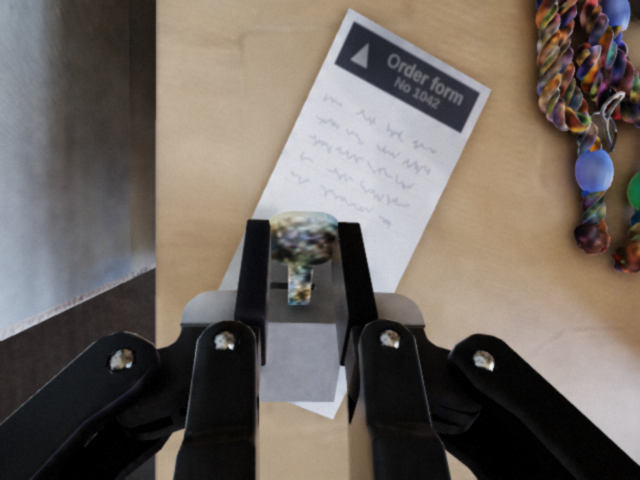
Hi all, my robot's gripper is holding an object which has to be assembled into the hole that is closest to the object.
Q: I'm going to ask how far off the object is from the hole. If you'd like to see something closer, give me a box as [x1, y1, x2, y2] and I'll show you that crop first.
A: [140, 110, 410, 380]
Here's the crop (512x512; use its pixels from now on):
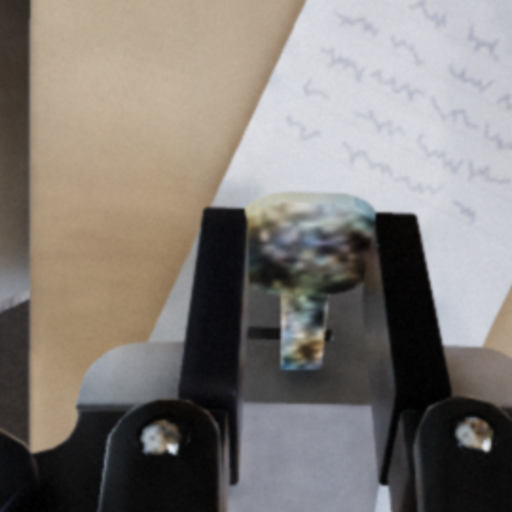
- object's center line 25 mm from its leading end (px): (305, 299)
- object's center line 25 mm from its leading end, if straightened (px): (308, 263)
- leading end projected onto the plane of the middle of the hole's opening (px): (300, 367)
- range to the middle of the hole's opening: 16.5 cm
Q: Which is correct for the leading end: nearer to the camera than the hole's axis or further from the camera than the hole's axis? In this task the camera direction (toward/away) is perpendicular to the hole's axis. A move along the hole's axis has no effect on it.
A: nearer
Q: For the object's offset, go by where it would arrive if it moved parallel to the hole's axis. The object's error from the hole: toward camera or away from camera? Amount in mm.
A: Toward camera, 11.3 mm.
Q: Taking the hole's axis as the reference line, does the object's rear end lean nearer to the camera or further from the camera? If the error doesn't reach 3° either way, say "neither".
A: nearer
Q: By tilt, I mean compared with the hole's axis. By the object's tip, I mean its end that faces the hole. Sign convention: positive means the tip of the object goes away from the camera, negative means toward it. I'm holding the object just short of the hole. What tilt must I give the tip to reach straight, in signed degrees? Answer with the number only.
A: -22
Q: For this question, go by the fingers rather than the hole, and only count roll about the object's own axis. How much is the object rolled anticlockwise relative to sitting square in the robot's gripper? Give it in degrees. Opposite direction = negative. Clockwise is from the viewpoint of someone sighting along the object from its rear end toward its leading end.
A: 2
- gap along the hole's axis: 1.2 mm
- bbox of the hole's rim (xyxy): [236, 326, 333, 341]
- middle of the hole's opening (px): (285, 333)
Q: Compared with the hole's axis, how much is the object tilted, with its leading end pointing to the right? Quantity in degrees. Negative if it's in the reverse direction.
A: 0
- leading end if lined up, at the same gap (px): (285, 329)
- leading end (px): (300, 363)
